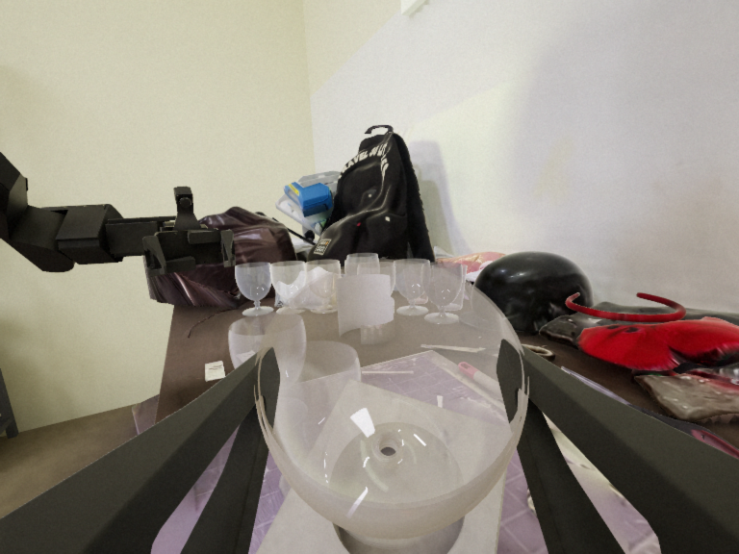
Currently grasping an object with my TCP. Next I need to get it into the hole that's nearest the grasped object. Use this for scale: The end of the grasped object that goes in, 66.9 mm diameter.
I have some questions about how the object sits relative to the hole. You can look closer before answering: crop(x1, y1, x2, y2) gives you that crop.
crop(160, 94, 620, 554)
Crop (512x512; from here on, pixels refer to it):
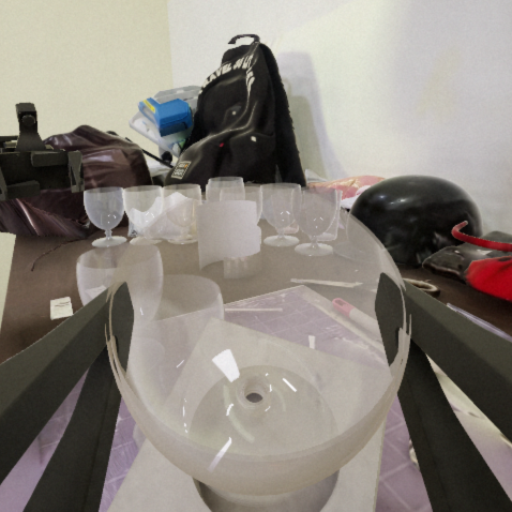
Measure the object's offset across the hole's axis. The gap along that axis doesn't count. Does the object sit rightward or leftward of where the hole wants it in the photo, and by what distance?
Leftward, 2 mm
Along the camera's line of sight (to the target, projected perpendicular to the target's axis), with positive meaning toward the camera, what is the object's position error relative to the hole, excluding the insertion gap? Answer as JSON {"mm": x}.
{"mm": -7}
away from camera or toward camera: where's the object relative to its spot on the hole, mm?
away from camera, 7 mm
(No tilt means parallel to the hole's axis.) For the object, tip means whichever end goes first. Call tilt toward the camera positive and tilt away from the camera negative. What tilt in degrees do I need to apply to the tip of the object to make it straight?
+8°
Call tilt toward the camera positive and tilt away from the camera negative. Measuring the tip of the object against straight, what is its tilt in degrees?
-8°
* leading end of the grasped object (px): [254, 411]
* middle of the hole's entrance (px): [262, 437]
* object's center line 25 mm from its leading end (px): [254, 393]
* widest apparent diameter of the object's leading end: 169 px
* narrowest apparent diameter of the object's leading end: 151 px
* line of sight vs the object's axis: 15°
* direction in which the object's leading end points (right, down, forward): [0.04, 0.68, 0.73]
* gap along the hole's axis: 11 mm
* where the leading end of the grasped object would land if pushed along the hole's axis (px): [256, 421]
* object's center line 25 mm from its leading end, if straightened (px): [249, 384]
